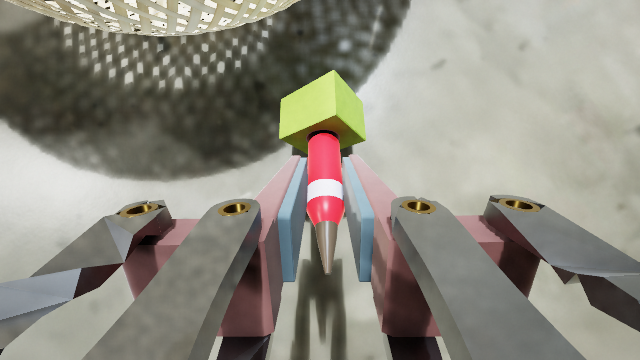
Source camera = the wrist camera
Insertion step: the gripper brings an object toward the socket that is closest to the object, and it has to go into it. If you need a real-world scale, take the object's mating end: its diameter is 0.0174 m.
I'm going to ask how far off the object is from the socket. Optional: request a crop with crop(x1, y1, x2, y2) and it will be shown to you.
crop(230, 90, 420, 280)
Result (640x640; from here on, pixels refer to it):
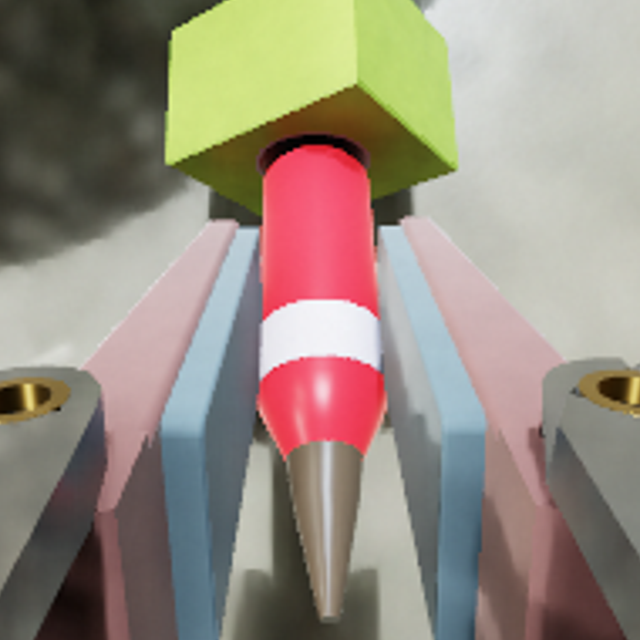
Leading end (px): [315, 179]
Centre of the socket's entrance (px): [313, 163]
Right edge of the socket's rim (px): [366, 161]
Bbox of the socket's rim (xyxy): [259, 134, 366, 188]
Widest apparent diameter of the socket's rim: 106 px
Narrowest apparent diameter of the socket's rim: 54 px
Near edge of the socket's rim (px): [312, 134]
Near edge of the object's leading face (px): [314, 140]
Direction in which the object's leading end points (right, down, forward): [-0.01, -0.78, 0.62]
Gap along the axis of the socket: 3 mm
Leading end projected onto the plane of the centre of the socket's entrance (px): [315, 161]

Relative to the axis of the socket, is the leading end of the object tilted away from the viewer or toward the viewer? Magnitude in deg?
Away, 18.3°

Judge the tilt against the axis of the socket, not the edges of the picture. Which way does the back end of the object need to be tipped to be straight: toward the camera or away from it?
The back end needs to be tipped away from the camera.

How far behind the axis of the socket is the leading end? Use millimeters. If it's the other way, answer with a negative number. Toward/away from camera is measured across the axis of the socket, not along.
-1
